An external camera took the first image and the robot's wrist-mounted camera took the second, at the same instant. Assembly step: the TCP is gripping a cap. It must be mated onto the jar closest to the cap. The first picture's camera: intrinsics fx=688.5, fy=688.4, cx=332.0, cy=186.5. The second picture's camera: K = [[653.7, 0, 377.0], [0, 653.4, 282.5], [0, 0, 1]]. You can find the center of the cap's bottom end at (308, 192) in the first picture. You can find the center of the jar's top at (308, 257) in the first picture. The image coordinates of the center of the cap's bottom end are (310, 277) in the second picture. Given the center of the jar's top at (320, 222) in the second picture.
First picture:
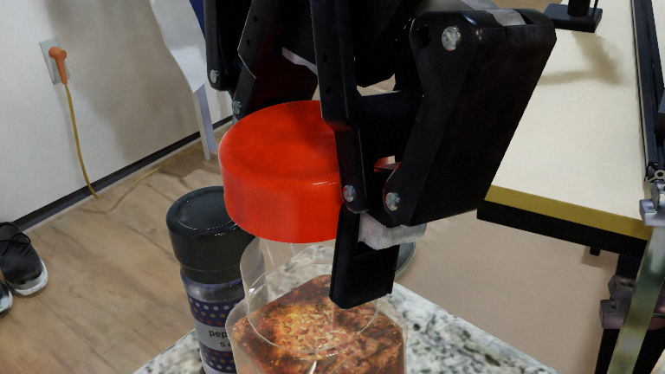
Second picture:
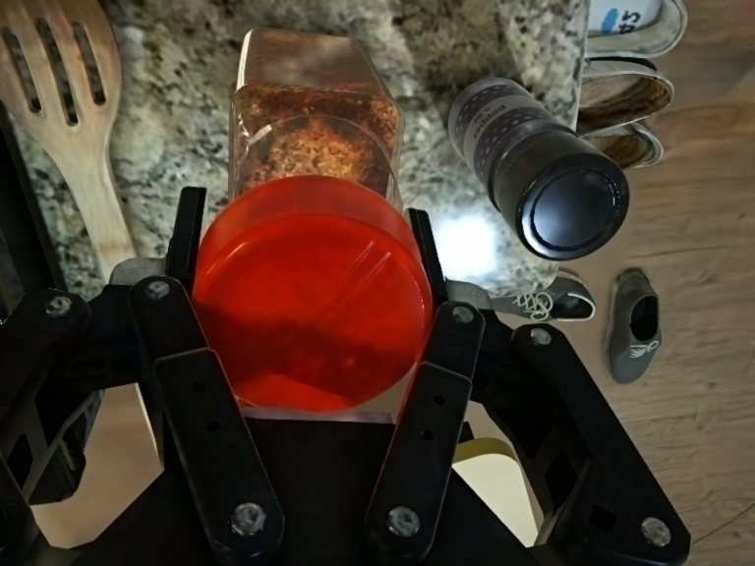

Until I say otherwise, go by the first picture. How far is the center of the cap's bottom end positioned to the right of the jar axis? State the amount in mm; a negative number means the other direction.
3
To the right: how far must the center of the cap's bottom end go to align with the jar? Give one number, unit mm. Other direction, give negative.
-3
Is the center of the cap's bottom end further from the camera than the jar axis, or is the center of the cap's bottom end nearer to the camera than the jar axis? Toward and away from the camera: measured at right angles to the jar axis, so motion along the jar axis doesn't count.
nearer
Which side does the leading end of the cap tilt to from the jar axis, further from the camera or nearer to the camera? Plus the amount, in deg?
1 degree nearer
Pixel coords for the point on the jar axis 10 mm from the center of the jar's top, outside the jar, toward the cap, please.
(305, 236)
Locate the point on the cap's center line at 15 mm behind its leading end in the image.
(304, 155)
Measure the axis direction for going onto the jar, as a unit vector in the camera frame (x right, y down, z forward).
[0.07, 0.82, 0.57]
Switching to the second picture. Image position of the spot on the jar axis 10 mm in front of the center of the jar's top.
(321, 238)
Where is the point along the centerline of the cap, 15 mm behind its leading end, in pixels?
(313, 311)
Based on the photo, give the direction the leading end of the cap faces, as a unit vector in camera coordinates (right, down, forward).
[-0.13, -0.53, 0.84]
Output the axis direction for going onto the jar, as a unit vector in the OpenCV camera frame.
[-0.13, -0.51, 0.85]
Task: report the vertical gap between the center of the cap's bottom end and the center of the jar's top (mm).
32
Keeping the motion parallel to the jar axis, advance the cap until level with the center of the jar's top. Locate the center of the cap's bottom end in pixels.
(306, 224)
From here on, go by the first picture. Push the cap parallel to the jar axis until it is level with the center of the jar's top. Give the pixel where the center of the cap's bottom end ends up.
(316, 261)
